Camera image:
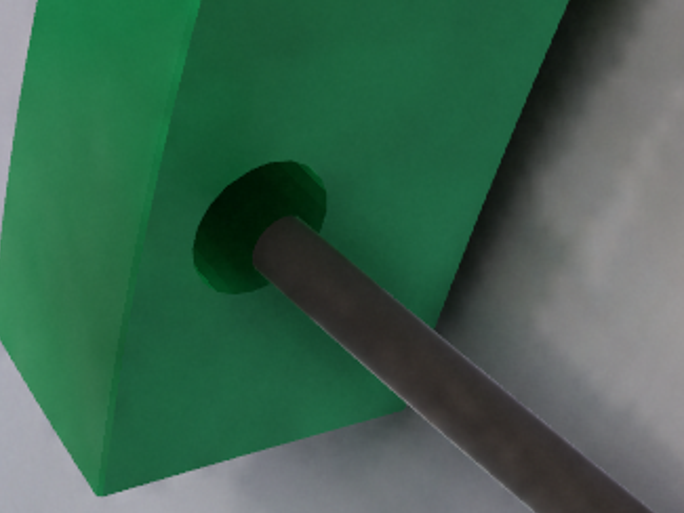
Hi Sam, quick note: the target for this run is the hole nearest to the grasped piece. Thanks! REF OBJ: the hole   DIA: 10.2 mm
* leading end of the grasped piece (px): (278, 244)
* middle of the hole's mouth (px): (261, 229)
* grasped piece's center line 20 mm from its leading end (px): (495, 430)
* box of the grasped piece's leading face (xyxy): [252, 215, 304, 272]
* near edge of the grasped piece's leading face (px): (265, 229)
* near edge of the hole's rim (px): (224, 188)
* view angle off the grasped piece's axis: 55°
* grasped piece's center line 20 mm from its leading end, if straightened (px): (464, 440)
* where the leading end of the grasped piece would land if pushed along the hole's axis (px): (267, 232)
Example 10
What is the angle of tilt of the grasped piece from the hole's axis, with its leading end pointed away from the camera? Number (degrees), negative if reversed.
-6
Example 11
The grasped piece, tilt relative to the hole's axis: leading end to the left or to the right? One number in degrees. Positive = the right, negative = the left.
-5
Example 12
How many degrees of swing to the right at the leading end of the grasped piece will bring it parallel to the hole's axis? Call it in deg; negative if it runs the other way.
5
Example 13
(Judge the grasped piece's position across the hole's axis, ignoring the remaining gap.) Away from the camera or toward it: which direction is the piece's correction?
Toward the camera.
